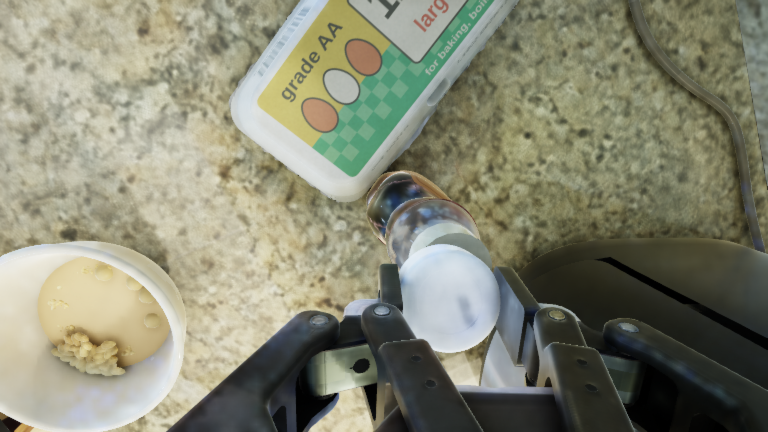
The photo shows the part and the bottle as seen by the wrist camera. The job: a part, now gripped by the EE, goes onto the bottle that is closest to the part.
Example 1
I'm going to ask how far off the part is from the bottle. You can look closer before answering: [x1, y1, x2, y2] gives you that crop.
[360, 200, 540, 380]
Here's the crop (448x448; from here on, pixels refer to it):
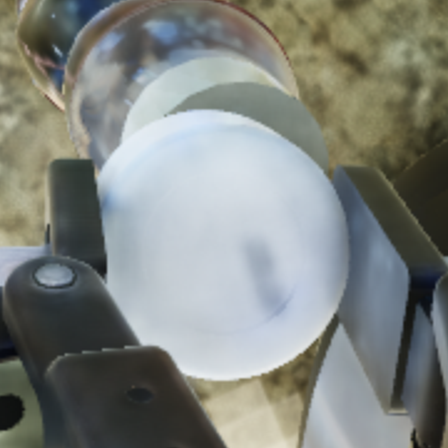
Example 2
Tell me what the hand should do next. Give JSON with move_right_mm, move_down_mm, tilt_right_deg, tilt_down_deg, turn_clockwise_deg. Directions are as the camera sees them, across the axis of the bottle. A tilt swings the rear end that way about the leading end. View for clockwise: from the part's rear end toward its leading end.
{"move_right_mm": 7.9, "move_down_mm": -5.2, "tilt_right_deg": 7, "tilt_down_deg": 15, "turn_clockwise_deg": 0}
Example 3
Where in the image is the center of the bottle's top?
[233, 175]
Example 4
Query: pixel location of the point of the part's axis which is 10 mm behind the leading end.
[214, 241]
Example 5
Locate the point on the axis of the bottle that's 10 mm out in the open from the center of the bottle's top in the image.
[250, 198]
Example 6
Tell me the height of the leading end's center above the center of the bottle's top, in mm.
10.7 mm
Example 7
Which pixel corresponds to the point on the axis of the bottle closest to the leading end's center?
[251, 199]
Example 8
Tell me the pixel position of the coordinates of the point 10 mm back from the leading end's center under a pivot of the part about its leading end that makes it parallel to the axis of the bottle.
[221, 257]
